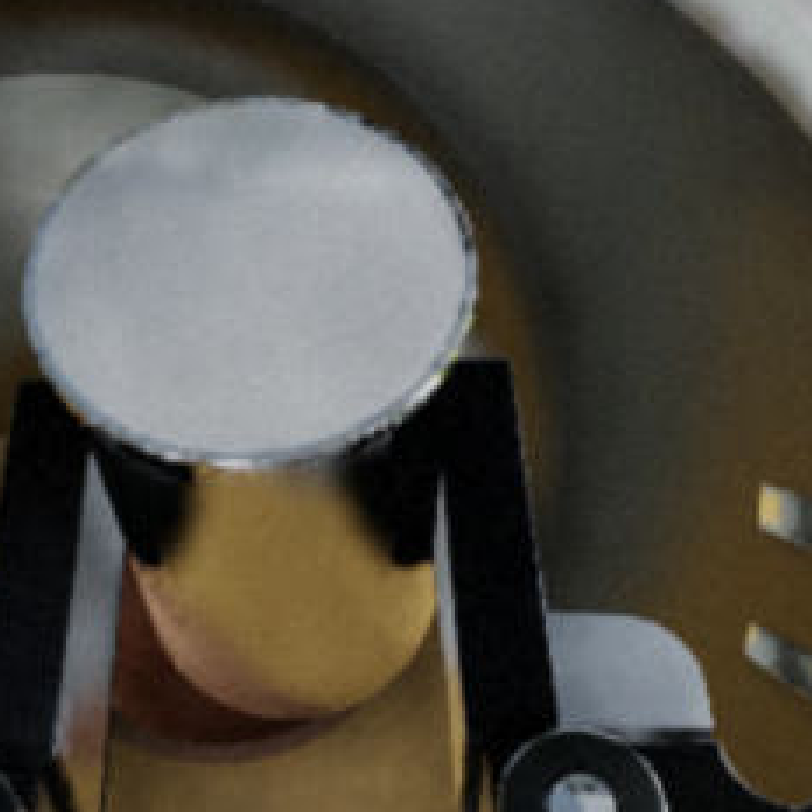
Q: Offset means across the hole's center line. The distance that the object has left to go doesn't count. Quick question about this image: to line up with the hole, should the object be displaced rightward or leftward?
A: It should be displaced leftward.

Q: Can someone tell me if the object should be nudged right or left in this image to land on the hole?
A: It should be nudged left.

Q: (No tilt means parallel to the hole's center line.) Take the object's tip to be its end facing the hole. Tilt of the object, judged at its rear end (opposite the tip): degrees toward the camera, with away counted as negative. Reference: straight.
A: 17°

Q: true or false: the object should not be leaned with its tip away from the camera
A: true

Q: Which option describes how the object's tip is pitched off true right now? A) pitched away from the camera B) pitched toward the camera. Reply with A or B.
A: A
